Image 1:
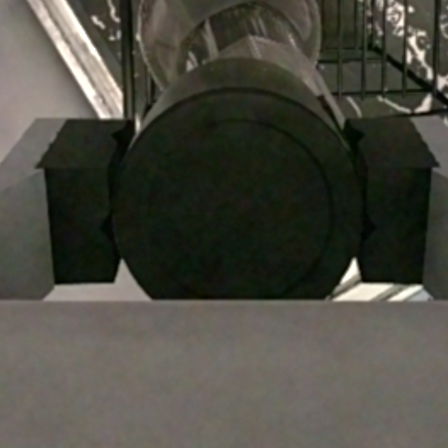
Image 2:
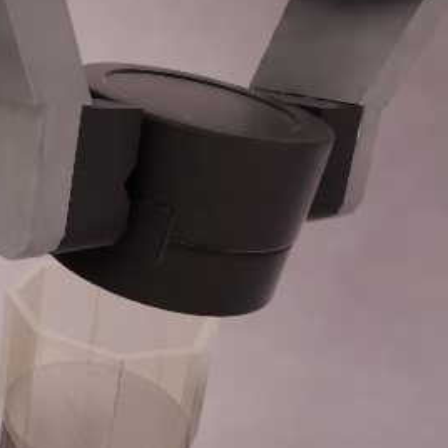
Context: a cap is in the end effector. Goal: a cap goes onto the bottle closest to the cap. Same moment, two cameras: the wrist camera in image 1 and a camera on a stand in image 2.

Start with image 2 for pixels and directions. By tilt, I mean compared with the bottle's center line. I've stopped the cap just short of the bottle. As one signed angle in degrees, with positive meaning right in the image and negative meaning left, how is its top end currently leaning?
7°
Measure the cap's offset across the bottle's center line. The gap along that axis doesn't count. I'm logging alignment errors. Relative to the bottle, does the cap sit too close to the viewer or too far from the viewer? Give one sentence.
It sits too far from the viewer.
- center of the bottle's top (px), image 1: [269, 136]
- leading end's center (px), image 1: [238, 151]
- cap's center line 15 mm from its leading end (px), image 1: [238, 188]
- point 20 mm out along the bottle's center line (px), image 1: [289, 190]
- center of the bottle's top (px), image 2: [111, 302]
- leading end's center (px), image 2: [151, 253]
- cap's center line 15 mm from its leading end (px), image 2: [181, 154]
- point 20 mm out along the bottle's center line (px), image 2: [131, 166]
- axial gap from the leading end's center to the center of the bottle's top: 6.2 mm
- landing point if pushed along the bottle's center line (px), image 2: [144, 292]
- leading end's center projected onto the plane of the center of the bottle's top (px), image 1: [235, 137]
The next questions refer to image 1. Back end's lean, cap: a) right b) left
b
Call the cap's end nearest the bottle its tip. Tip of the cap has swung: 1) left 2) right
2
